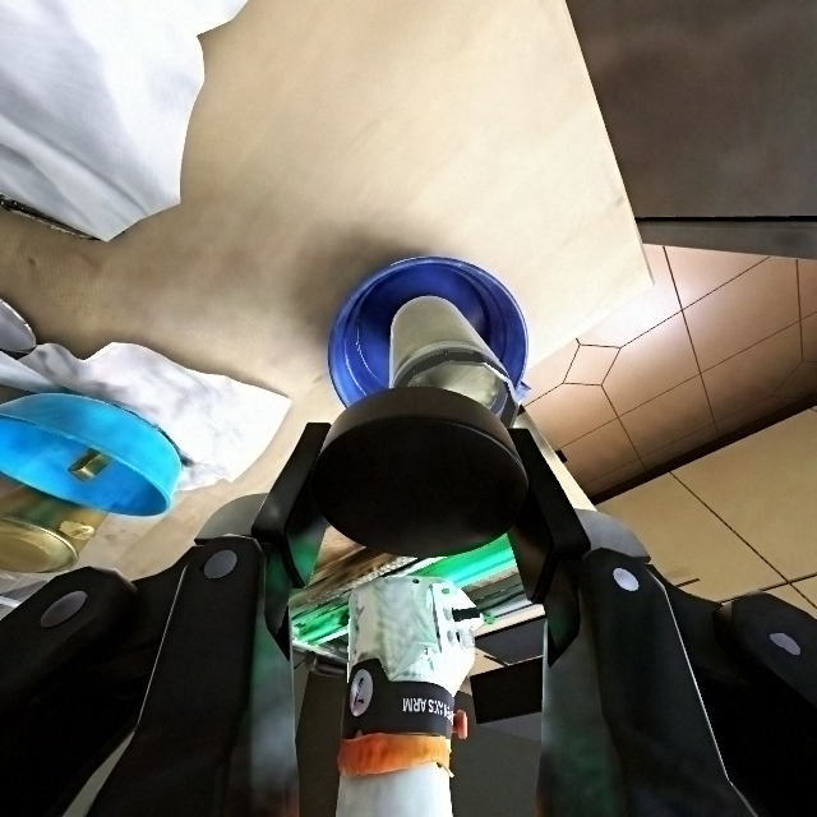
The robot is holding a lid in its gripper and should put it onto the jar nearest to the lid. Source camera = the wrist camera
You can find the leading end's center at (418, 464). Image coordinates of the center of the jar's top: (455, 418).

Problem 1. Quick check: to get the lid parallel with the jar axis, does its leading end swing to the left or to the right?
Left

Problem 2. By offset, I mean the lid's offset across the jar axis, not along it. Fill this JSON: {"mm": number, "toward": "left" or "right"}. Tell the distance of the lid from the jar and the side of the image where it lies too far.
{"mm": 14.1, "toward": "left"}

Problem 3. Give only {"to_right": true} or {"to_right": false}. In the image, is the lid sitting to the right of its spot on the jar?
{"to_right": false}

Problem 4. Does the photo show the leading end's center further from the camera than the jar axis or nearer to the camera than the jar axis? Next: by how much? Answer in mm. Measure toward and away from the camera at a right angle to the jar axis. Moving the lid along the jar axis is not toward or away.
Nearer, 5.9 mm

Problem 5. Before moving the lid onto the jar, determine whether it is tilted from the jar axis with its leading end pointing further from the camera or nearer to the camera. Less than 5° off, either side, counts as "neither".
neither
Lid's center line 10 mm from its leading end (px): (418, 493)
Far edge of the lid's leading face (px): (432, 521)
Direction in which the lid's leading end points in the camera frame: [0.02, -0.55, 0.84]
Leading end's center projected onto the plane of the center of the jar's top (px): (414, 412)
